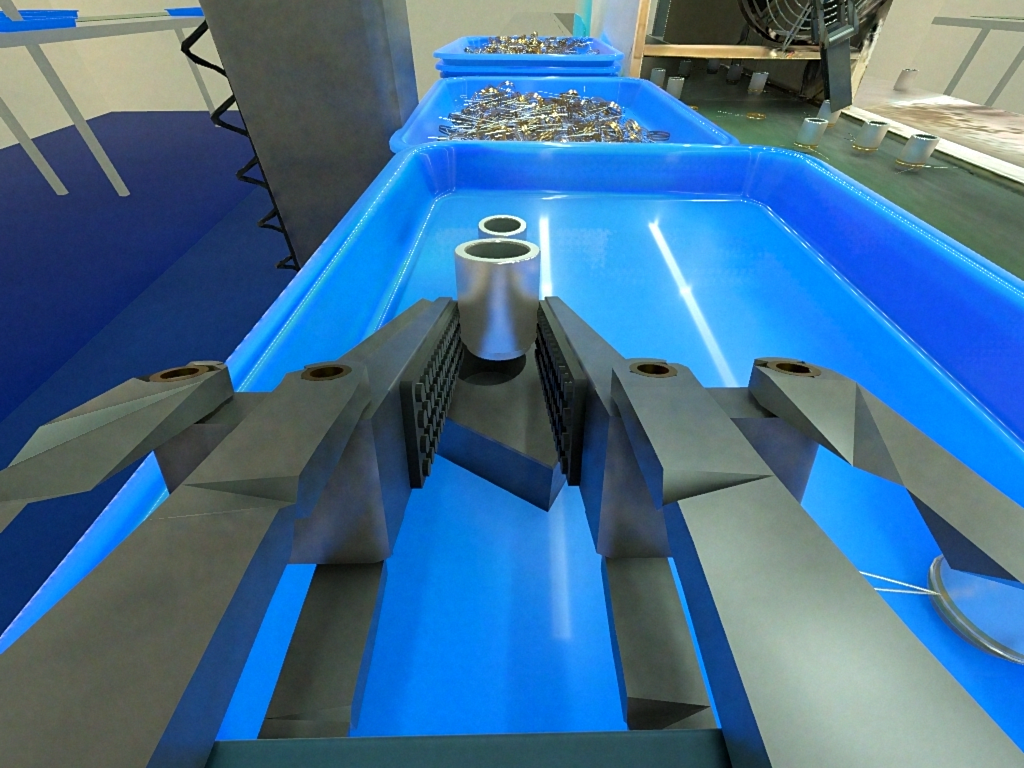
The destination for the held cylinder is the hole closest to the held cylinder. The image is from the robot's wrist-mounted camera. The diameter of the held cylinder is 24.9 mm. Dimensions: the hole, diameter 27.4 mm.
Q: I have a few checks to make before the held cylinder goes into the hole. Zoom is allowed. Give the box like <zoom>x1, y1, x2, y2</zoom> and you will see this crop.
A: <zoom>400, 200, 650, 450</zoom>
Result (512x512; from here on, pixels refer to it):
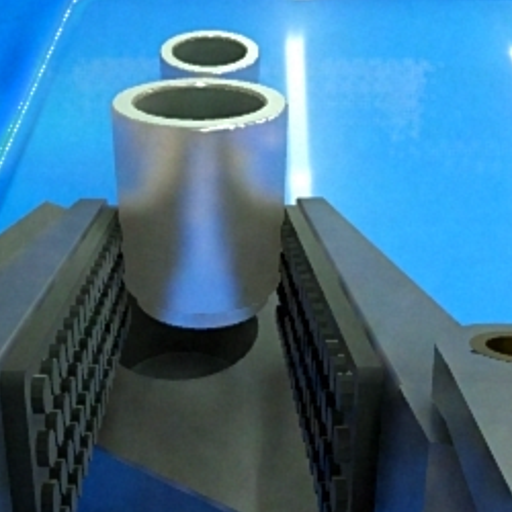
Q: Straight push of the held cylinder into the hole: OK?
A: No. Swing the held cylinder's rear end 10 degrees nearer to the camera, pivoting on its leading end. Shift the held cylinder 0.41 cm to the left and 0.52 cm further from the camera. Then guide it straight in.
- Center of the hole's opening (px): (179, 325)
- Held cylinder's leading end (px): (202, 296)
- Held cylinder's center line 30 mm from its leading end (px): (199, 107)
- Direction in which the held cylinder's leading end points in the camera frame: [0.00, 0.83, 0.55]
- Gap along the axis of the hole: 1.04 cm
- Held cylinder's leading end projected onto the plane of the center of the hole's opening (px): (203, 344)
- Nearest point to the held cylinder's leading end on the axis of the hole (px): (177, 277)
